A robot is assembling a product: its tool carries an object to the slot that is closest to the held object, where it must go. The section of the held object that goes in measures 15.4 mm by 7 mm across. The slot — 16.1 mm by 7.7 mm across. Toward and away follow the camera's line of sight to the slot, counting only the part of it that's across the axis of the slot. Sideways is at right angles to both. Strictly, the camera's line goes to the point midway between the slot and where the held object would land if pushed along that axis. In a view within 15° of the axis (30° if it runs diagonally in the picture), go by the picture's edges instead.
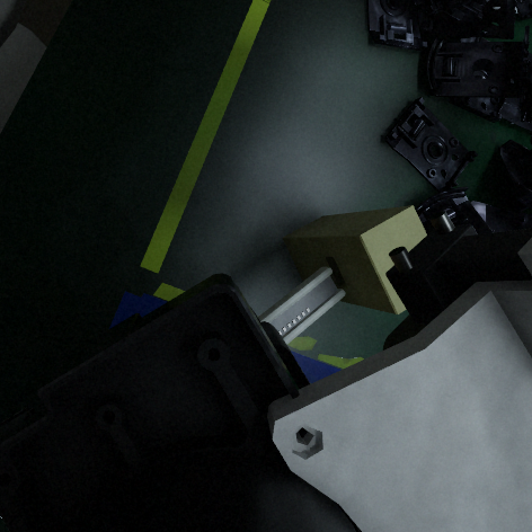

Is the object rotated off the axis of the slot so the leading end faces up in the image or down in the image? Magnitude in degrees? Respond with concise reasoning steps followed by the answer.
Leading end at (334, 279)
30 mm back along its center line: (287, 318)
If it were straight, that would be at (281, 311)
The difference has a component of 9.0 px down in the image
At about 2.43 px/mm, that's 9.0 / 2.43 = 3.7 mm
Its rear end leans asin(3.7 / 30) = 7° that way, so its leading end points up in the image
=> up, 7°
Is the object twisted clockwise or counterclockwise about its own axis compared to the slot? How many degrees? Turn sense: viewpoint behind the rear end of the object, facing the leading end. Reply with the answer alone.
counterclockwise, 1°
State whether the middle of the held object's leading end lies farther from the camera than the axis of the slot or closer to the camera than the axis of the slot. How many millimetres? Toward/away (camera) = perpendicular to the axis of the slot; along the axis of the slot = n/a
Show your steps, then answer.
Leading end at (334, 279), slot at (336, 272)
Gap along the axis ≈ 3.0 mm
Pushed straight in, it lands at (340, 276)
Its miss has a component of 0.6 px closer to the camera
Scale that way ≈ 0.94 px/mm
Offset = 0.6 / 0.94 = 0.6 mm
=> closer, 0.6 mm
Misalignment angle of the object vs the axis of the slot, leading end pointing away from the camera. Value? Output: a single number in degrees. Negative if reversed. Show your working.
If it were straight, the object would be seen about 65° from end-on
It's seen about 62° from end-on
Its rear end leans 65 - 62 = 3° closer to the camera, so its leading end points farther from the camera
=> 3
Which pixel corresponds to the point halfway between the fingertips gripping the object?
(216, 370)
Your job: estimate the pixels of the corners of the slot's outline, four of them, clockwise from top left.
(324, 256), (333, 256), (348, 288), (339, 287)
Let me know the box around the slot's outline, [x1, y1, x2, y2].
[324, 256, 348, 288]
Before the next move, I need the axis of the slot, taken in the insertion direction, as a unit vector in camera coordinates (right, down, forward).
[0.87, -0.40, 0.29]
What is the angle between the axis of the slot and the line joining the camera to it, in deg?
64°
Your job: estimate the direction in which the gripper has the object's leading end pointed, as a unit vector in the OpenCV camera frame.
[0.80, -0.47, 0.38]
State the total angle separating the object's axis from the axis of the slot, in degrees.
8°
